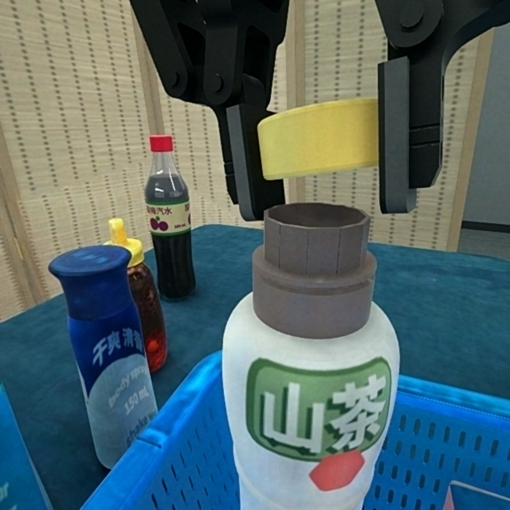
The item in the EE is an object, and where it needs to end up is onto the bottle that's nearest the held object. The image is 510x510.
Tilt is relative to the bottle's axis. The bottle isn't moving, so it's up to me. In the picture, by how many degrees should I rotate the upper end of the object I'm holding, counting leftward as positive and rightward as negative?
-8°
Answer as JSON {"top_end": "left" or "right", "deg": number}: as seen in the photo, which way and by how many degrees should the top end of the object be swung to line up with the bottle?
{"top_end": "right", "deg": 8}
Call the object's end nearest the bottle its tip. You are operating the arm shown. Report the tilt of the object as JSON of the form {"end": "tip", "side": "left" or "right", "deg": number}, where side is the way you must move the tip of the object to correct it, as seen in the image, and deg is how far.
{"end": "tip", "side": "left", "deg": 8}
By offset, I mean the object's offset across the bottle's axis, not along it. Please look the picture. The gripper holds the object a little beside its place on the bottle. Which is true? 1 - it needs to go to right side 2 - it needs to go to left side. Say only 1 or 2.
2
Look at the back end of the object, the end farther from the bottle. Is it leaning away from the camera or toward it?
Away
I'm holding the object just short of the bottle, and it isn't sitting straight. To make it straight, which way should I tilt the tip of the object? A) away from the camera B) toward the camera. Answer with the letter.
A
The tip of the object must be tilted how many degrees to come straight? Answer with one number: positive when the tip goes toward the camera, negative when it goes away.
-7°
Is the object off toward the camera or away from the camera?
away from the camera
